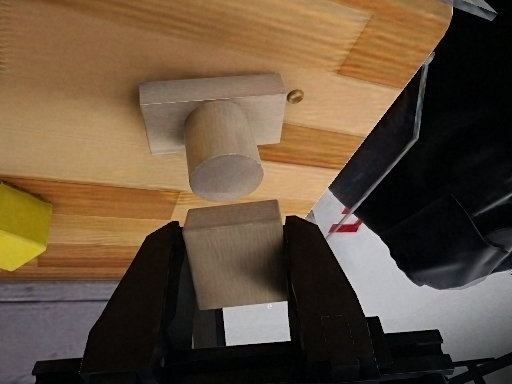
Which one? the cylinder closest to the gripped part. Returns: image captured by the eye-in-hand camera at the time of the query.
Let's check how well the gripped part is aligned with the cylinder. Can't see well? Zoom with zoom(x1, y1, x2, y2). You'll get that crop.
zoom(110, 70, 370, 330)
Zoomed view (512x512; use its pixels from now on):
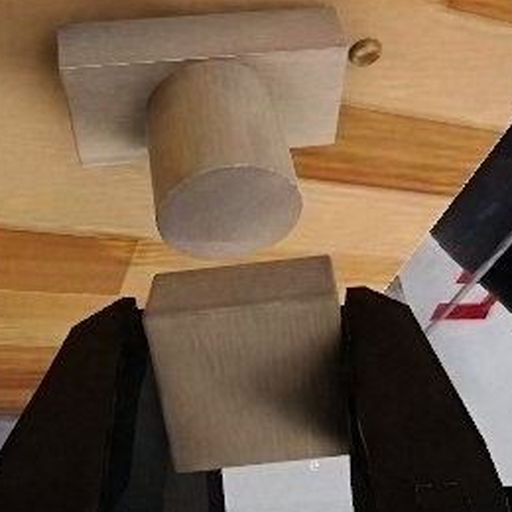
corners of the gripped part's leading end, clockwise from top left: (152,271), (331,251), (346,405), (183,422)
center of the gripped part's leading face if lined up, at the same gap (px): (255,348)
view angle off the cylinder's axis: 51°
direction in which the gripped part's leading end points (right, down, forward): [-0.02, -0.40, 0.91]
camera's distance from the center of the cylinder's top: 15.7 cm
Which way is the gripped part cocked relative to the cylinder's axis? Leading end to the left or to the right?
right
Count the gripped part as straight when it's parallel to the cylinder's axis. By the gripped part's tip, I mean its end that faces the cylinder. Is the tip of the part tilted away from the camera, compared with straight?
Yes
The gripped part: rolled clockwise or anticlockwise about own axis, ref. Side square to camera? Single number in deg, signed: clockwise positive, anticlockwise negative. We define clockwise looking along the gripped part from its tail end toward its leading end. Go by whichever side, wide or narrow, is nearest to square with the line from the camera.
-9
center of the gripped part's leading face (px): (253,341)
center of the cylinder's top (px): (230,216)
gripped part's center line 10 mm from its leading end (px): (252,373)
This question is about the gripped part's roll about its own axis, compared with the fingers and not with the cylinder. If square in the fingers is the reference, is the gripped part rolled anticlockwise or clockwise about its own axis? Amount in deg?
anticlockwise, 2°
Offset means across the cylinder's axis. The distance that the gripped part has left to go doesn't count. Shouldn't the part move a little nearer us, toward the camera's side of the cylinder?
No
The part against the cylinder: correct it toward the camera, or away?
away
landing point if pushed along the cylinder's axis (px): (229,209)
